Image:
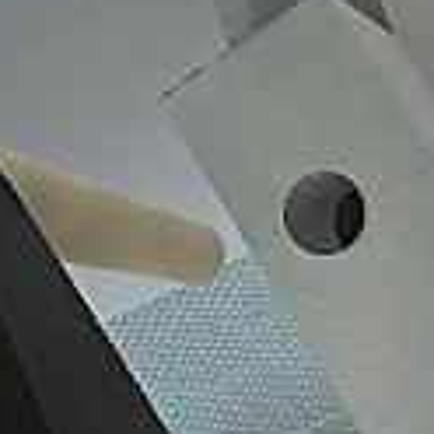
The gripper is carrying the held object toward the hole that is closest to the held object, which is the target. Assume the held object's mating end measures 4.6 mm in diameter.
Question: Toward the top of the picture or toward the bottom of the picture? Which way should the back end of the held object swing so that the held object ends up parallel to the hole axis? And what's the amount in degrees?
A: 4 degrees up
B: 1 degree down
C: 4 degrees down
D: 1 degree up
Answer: C
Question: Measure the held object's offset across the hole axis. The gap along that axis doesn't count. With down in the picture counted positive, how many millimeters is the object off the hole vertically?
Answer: 3.5 mm
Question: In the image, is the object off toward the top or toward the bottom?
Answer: Bottom
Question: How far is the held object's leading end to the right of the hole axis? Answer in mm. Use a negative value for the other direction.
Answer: -4.4
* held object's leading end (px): (199, 254)
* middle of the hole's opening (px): (324, 213)
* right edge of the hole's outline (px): (365, 212)
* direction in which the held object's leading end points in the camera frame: [0.34, 0.19, 0.92]
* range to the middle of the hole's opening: 13.2 cm
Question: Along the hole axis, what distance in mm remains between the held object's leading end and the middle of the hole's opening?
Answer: Hard to tell when looking along the axis: roughly 9 to 23 mm. A look from the side would settle it.
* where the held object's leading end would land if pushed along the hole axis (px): (268, 260)
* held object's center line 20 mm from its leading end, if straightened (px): (90, 245)
